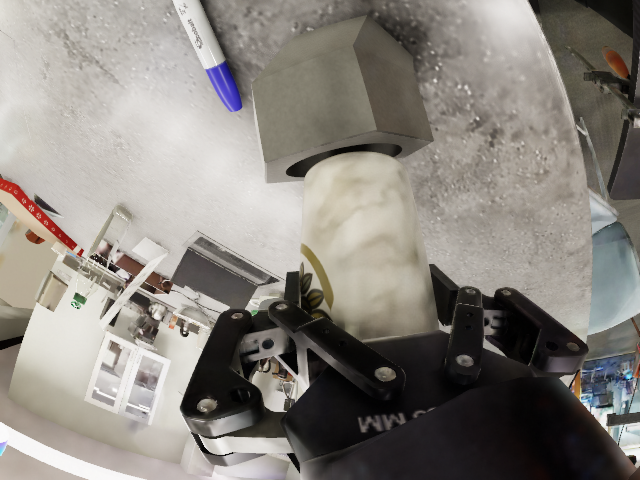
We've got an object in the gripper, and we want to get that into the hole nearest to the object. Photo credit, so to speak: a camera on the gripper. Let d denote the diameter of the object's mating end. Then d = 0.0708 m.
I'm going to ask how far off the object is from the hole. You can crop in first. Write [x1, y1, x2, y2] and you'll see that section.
[200, 120, 480, 400]
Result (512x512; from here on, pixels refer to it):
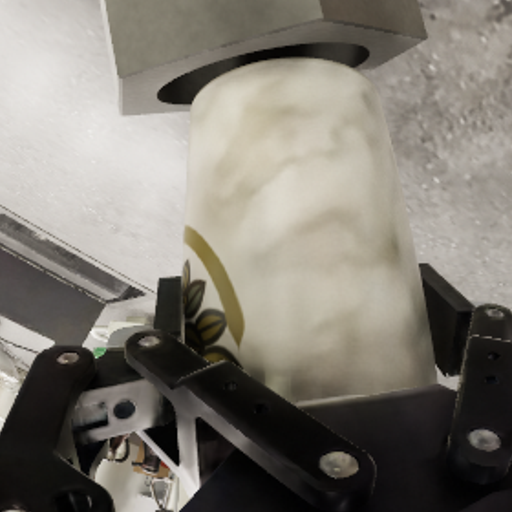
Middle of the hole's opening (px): [263, 77]
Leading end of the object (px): [284, 103]
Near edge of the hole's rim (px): [256, 51]
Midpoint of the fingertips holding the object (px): [293, 286]
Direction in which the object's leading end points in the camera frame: [-0.05, -0.96, 0.26]
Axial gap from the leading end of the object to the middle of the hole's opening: 10.8 mm
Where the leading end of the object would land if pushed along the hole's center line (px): [277, 74]
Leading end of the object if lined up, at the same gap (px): [270, 106]
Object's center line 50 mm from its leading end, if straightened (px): [312, 244]
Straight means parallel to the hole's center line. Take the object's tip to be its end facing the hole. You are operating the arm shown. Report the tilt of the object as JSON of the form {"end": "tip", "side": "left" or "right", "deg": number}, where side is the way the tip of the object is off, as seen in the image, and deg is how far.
{"end": "tip", "side": "right", "deg": 6}
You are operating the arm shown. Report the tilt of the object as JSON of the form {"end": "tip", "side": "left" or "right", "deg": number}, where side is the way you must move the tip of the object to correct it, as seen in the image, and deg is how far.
{"end": "tip", "side": "left", "deg": 6}
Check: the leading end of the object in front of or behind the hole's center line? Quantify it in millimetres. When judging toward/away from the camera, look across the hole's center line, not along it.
Unclear from this view: probably between 11.0 mm in front and 3.0 mm behind. A closer look or another angle would help.
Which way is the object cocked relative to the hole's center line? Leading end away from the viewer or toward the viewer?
Away
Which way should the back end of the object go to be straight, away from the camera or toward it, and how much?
Away from the camera, 19 degrees.
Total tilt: 19°
